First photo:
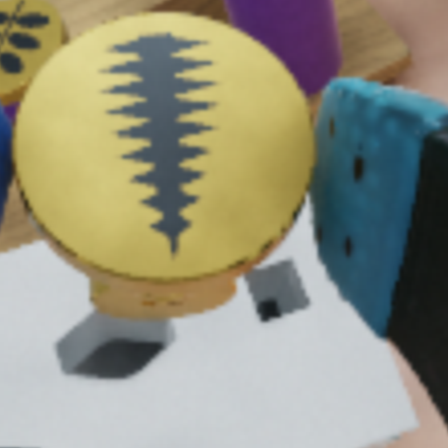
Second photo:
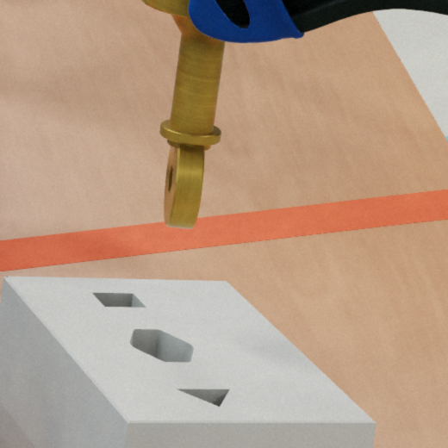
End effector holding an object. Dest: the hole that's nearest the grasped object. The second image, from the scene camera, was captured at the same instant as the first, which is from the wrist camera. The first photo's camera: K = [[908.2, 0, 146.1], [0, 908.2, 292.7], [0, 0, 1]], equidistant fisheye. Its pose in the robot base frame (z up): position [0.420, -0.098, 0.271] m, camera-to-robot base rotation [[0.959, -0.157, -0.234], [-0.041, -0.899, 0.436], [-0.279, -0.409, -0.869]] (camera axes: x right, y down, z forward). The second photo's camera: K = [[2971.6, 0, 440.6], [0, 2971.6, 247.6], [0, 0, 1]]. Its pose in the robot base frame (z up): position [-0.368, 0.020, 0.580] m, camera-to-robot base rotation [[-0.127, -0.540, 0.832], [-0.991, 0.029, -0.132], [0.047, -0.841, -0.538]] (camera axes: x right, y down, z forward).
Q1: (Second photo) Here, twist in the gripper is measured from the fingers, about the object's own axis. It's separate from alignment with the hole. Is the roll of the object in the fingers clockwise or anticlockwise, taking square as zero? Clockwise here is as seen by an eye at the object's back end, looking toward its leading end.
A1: Anticlockwise

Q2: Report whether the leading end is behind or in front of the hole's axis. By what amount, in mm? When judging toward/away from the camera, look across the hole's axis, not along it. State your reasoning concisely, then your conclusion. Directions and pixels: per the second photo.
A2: The second photo: leading end at [177, 225], hole at [161, 345]
The first photo: leading end at [162, 301], hole at [115, 341]
Let g be the gap along the axis, d the offset away from the second photo's camera, and s the offset to the right in the second photo
s ≈ -0.1 mm
In the second photo it looks 35.8 mm out along the axis: 0.95 g + 0.31 d = 35.8
In the first photo it looks 10.5 mm across the axis (right is positive): 0.98 d - 0.18 s = 10.5
Solving: g = 34.2 mm, d = 10.7 mm
So: 10.7 mm behind
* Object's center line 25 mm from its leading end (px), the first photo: [162, 260]
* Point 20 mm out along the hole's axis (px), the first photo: [112, 318]
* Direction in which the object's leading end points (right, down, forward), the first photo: [0.01, 0.30, 0.95]
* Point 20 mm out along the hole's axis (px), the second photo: [170, 281]
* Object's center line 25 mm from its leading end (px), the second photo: [188, 145]
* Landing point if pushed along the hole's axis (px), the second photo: [163, 334]
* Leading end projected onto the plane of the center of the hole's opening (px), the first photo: [159, 343]

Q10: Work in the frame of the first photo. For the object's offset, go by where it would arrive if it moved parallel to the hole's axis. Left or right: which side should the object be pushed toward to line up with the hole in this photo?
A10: left

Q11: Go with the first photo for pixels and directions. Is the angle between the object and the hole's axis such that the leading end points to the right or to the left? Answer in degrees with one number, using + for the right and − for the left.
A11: 1
